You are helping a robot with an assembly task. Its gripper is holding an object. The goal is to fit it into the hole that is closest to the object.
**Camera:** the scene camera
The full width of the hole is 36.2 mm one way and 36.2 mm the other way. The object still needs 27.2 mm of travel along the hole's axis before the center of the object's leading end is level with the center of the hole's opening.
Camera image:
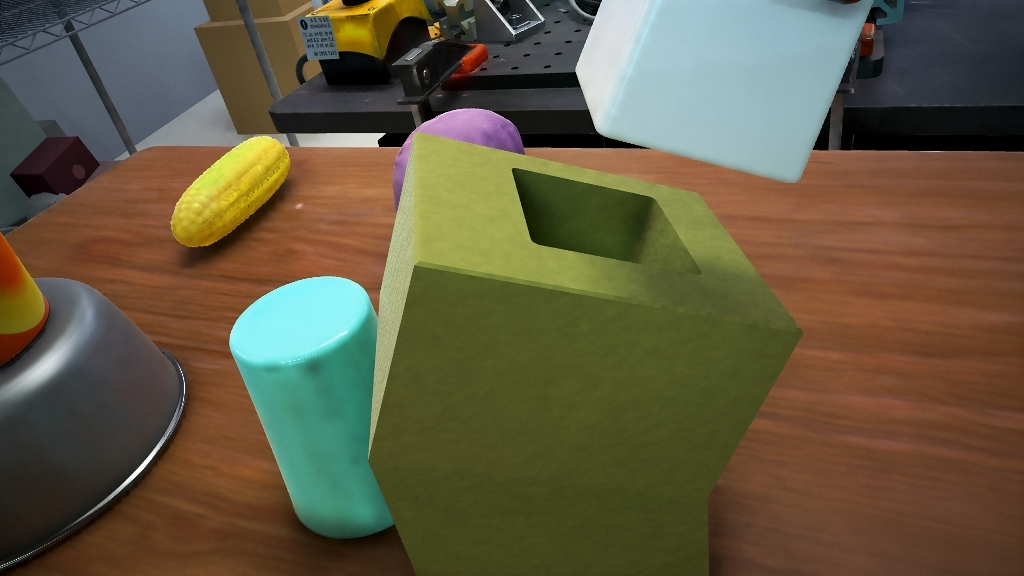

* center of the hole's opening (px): [600, 217]
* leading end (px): [675, 124]
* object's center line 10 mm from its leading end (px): [697, 70]
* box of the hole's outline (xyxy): [510, 166, 704, 276]
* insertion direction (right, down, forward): [-0.26, 0.83, 0.50]
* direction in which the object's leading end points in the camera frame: [-0.26, 0.82, 0.51]
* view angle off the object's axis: 75°
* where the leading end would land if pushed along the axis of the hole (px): [624, 253]
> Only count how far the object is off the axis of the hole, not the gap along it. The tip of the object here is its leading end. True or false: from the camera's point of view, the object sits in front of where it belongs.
True
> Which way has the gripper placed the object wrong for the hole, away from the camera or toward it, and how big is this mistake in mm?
Toward the camera, 13 mm.
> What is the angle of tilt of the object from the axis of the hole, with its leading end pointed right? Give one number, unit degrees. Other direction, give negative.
0
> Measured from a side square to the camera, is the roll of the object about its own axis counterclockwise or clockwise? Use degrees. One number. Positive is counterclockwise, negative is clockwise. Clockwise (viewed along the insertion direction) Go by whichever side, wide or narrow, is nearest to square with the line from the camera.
19
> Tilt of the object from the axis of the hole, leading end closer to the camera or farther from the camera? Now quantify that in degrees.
1° farther
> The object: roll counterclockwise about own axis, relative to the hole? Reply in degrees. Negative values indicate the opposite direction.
-5
